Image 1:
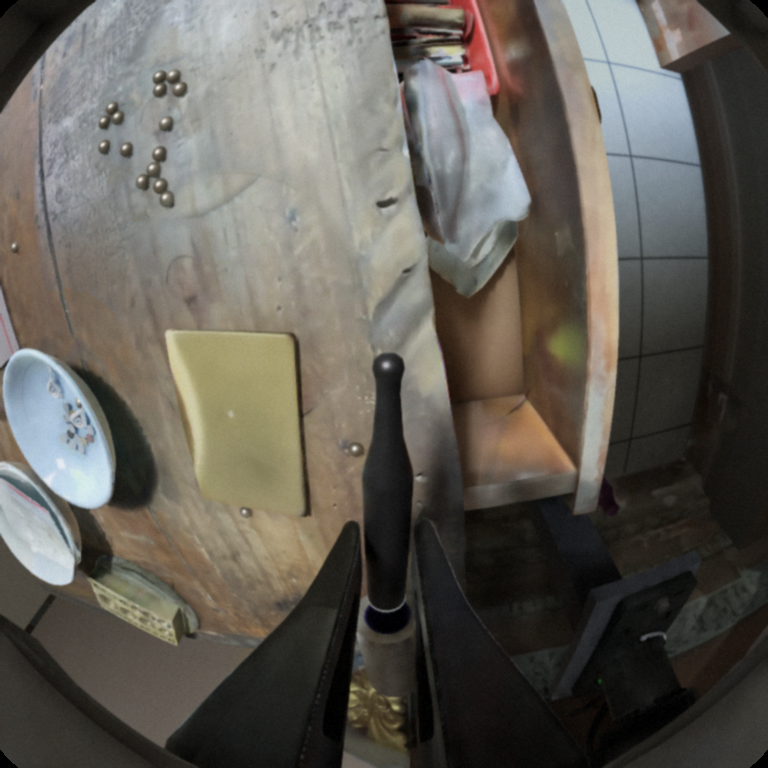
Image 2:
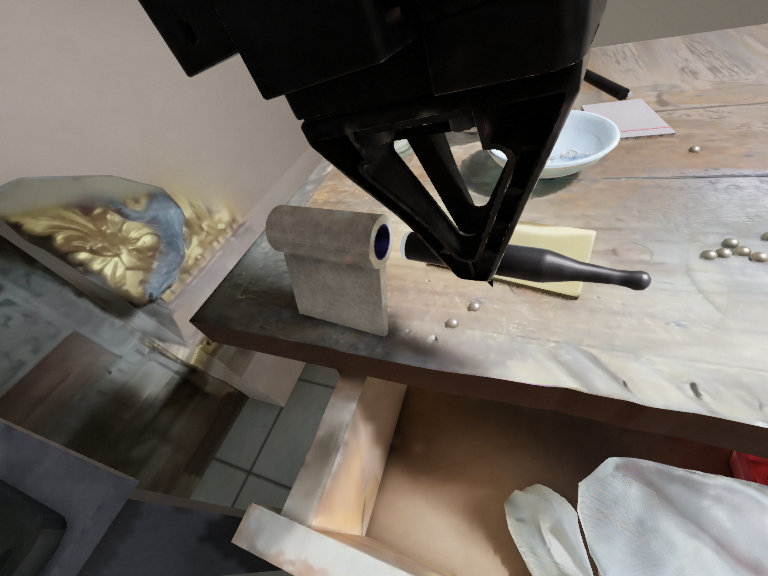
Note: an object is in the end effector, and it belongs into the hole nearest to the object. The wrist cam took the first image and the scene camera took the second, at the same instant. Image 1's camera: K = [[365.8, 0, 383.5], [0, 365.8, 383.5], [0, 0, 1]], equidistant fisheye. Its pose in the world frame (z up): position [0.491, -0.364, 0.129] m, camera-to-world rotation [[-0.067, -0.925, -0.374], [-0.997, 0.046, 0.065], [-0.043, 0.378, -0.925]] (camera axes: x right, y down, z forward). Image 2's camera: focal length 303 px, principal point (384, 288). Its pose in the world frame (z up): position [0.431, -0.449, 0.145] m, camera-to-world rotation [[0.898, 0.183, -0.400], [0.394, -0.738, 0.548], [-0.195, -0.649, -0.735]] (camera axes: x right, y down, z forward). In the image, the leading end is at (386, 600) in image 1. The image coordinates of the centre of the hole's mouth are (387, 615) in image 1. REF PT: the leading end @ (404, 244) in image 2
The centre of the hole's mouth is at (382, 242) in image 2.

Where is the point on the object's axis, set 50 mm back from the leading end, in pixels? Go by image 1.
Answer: (387, 498)
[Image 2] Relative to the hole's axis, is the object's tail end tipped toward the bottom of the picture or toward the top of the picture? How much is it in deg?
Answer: Down, 1°
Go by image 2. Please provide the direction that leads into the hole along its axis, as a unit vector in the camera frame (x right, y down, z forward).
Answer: [-0.90, -0.18, 0.40]
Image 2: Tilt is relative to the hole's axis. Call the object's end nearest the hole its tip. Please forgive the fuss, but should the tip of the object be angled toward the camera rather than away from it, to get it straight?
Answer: Yes
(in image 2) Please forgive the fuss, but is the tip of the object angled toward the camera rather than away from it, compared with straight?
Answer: No
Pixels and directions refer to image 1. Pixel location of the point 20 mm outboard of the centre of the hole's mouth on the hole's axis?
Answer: (384, 584)
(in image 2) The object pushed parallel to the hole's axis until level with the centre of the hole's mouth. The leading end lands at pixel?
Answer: (381, 241)
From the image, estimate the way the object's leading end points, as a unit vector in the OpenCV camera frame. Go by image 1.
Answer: [0.00, 0.91, 0.42]
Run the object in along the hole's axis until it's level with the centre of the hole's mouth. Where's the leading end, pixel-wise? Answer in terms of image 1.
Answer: (388, 616)
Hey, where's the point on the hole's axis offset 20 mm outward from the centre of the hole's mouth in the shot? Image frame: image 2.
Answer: (422, 247)
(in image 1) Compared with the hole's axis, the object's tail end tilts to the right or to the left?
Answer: Right
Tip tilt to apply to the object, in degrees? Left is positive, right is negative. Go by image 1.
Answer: -4°
